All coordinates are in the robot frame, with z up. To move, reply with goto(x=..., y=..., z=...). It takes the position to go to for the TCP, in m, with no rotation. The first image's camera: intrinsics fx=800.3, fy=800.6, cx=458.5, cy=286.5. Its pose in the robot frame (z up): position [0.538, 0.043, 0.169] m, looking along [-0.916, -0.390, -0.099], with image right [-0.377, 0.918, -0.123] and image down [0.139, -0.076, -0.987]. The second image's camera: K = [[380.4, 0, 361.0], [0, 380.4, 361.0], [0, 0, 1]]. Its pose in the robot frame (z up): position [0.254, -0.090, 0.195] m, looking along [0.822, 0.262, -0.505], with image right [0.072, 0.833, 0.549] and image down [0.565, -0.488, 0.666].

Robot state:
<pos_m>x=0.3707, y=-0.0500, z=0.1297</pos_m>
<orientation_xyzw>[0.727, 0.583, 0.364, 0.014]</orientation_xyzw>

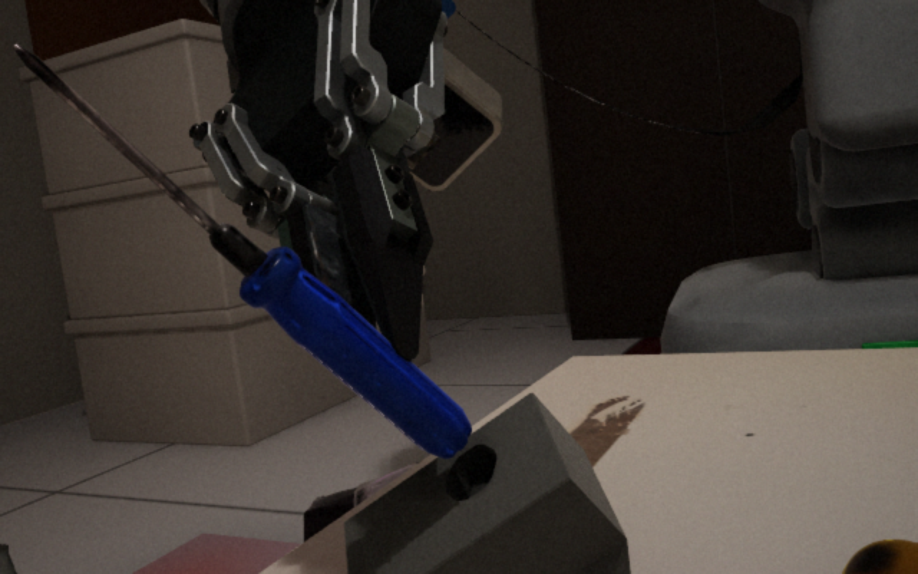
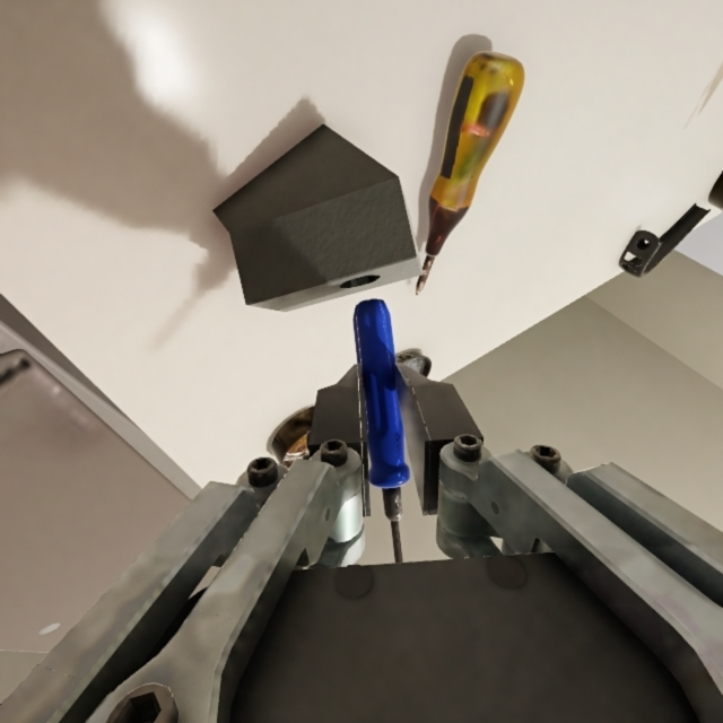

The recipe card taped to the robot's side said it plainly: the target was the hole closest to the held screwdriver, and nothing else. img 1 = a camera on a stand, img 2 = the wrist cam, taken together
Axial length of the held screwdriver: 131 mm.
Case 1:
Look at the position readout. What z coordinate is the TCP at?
0.1297
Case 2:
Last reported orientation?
[0.727, 0.583, 0.364, 0.014]
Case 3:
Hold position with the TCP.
goto(x=0.3707, y=-0.0500, z=0.1297)
